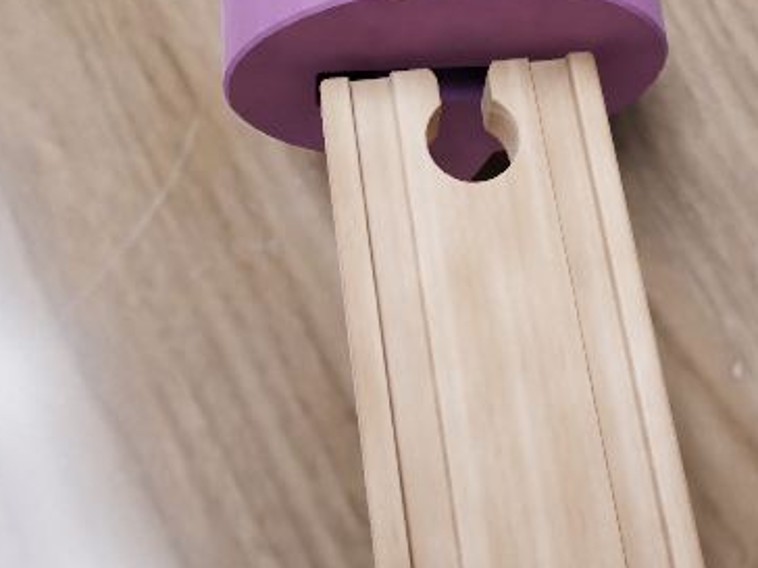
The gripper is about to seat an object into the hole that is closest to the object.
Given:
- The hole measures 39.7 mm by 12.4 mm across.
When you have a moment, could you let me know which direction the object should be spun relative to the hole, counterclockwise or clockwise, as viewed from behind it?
Clockwise
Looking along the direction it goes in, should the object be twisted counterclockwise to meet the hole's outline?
No.
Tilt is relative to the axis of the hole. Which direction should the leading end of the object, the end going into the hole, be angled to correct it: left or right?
right
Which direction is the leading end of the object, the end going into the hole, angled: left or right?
left
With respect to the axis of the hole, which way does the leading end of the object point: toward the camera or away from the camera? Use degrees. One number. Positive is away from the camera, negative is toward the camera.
+1
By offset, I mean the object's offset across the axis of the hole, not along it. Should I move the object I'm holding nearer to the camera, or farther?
I should move it farther.
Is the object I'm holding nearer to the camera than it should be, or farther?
It's nearer than it should be.
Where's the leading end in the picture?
(457, 79)
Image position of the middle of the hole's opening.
(452, 84)
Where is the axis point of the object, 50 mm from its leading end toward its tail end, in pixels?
(516, 427)
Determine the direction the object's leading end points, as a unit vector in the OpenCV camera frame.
[-0.21, -0.89, 0.40]
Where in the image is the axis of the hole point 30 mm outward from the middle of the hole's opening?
(471, 280)
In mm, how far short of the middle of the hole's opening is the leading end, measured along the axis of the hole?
1.6 mm
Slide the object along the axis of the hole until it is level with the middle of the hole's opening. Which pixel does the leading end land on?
(456, 69)
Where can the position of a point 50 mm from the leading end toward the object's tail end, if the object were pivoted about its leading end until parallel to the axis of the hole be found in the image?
(492, 432)
